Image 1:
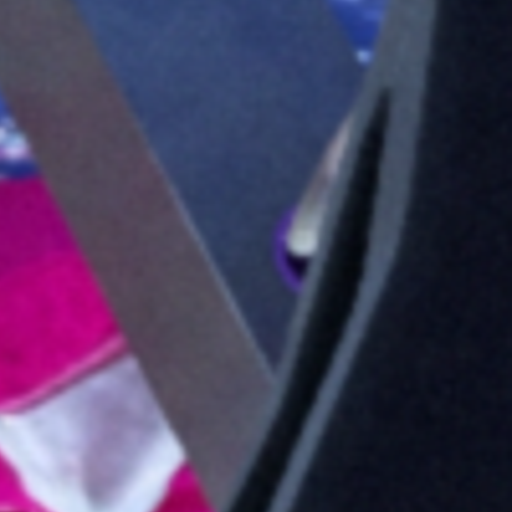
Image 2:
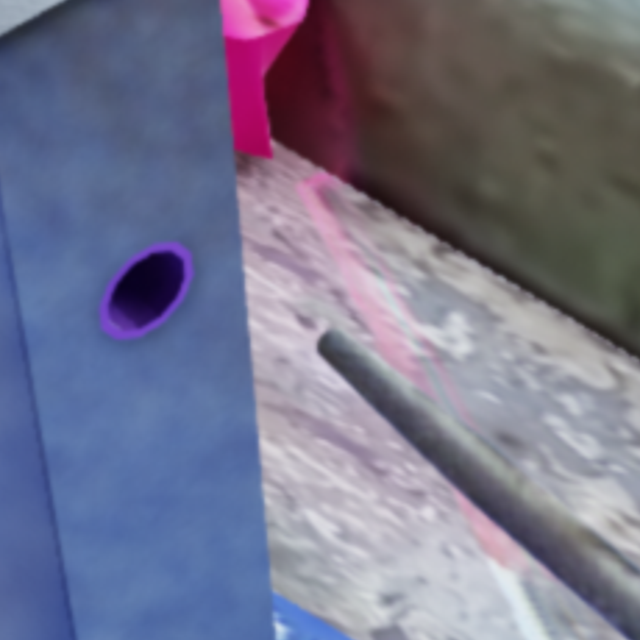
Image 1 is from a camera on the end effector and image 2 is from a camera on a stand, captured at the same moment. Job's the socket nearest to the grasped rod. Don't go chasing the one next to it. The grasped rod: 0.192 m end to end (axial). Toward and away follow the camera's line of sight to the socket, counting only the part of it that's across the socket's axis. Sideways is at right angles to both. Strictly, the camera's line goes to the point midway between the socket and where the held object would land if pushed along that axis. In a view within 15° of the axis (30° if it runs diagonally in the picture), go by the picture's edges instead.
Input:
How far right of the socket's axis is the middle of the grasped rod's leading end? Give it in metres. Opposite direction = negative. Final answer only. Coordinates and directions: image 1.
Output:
-0.0058

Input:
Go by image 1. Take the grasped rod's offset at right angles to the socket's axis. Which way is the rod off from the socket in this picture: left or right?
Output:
left

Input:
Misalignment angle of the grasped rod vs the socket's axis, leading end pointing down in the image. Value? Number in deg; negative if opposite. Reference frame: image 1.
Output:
0.1

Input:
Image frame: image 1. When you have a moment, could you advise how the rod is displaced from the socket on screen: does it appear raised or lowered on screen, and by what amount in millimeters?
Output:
Lowered, 4.5 mm

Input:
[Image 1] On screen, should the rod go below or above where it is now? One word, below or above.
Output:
above

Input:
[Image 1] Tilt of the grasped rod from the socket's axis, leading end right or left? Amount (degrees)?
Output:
0.1° right

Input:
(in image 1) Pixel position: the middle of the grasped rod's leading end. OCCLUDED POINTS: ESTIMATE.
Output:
[300, 243]

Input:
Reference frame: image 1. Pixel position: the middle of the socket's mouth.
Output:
[327, 249]

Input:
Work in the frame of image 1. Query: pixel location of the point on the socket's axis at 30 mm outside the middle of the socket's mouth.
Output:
[413, 128]

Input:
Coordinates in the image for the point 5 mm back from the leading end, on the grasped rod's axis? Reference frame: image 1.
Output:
[313, 223]

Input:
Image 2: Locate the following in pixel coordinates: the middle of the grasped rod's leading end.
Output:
[323, 336]

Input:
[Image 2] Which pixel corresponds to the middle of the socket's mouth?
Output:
[146, 291]

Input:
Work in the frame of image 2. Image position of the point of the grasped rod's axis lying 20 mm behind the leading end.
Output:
[496, 485]

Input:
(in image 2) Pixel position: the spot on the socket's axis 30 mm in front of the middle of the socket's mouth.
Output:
[384, 507]

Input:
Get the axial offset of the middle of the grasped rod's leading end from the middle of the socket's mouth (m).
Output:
0.0144

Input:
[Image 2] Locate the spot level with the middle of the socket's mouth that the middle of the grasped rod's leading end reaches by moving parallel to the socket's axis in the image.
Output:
[213, 240]

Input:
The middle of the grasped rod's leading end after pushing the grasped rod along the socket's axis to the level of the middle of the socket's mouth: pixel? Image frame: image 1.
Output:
[265, 295]

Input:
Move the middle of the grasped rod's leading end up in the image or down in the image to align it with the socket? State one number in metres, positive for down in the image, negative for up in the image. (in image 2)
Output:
0.0069

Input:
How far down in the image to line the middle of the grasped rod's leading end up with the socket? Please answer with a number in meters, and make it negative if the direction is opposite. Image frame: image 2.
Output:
0.0069
